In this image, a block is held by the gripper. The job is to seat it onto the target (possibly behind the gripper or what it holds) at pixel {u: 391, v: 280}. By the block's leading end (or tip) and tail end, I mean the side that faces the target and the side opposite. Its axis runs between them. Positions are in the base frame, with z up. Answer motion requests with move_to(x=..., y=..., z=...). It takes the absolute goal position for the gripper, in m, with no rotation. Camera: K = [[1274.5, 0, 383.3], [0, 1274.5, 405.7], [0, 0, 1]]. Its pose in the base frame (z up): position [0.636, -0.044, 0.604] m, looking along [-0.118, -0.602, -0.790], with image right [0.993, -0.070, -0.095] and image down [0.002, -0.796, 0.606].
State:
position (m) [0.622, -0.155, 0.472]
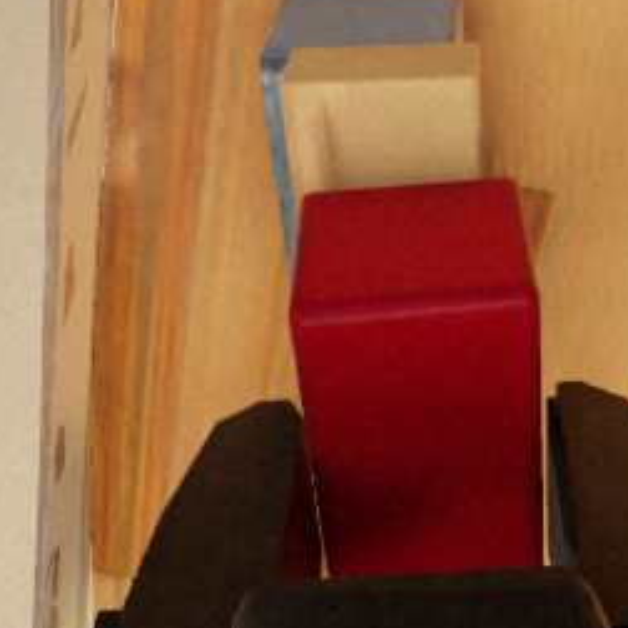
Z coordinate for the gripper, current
0.472 m

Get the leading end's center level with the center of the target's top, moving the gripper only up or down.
move_to(x=0.622, y=-0.155, z=0.470)

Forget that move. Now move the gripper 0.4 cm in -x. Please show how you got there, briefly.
Now at [0.622, -0.155, 0.472]
Move by [-0.004, 0.000, 0.000]
x: 0.622 - 0.004 = 0.618
y: -0.155 + 0.000 = -0.155
z: 0.472 + 0.000 = 0.472
Final answer: move_to(x=0.618, y=-0.155, z=0.472)
